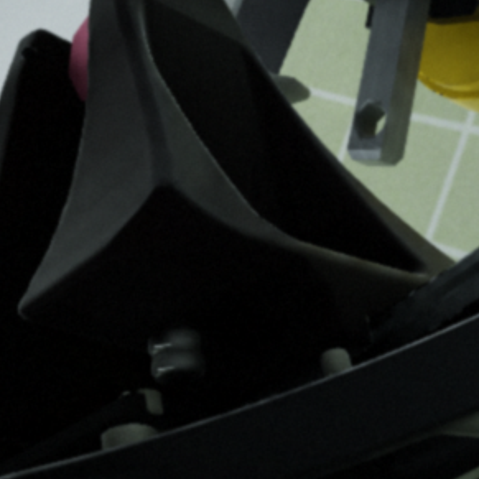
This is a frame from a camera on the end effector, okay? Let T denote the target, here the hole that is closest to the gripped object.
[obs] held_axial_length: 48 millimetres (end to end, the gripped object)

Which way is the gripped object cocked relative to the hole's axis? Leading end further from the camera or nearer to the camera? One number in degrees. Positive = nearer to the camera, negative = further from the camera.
-5.2
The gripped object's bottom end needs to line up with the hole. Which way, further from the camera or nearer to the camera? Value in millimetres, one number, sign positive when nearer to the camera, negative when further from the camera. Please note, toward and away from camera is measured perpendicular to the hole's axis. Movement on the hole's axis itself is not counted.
2.4
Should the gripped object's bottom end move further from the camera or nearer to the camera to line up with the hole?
nearer
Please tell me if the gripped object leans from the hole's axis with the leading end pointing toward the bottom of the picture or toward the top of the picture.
up
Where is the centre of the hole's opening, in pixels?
(369, 119)
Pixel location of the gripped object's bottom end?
(307, 93)
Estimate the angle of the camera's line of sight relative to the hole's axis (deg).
42.1°
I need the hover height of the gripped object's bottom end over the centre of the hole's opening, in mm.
15.8 mm
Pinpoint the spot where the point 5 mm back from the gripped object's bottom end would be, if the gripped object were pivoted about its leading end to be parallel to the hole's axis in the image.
(289, 85)
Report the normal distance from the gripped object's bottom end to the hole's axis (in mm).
2.5 mm
